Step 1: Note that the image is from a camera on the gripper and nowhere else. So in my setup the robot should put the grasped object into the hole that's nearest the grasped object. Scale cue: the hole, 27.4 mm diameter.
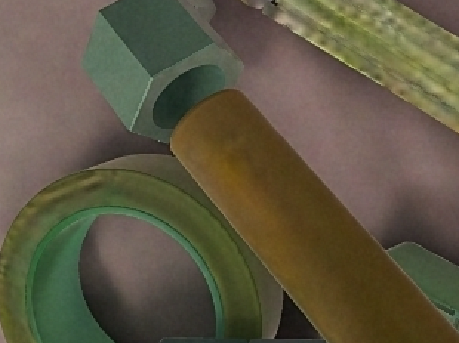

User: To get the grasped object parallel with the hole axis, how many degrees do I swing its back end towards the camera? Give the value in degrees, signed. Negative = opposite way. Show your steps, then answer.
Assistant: If it were straight, the grasped object would be seen about 61° from end-on
It's seen about 66° from end-on
Its back end leans 66 - 61 = 5° away from the camera, so its leading end points towards the camera
Final answer: 5
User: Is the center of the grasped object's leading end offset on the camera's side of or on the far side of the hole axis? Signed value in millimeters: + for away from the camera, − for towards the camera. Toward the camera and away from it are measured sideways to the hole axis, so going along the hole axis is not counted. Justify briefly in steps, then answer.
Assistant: Leading end at (205, 119), hole at (189, 97)
Gap along the axis ≈ 16.0 mm
Pushed straight in, it lands at (175, 82)
Its miss has a component of 20.4 px towards the camera
Scale that way ≈ 1.73 px/mm
Offset = 20.4 / 1.73 = 11.8 mm
Final answer: -11.8
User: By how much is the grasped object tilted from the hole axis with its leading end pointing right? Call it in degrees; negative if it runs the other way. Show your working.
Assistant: Leading end at (205, 119)
50 mm back along its center line: (318, 251)
If it were straight, that would be at (312, 251)
The difference has a component of 4.9 px right
At about 3.82 px/mm, that's 4.9 / 3.82 = 1.3 mm
Its back end leans asin(1.3 / 50) = 1° that way, so its leading end points left
Final answer: -1
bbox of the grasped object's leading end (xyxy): [167, 85, 241, 150]
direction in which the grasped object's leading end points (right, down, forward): [-0.62, -0.71, 0.32]
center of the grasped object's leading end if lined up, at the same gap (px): (218, 132)
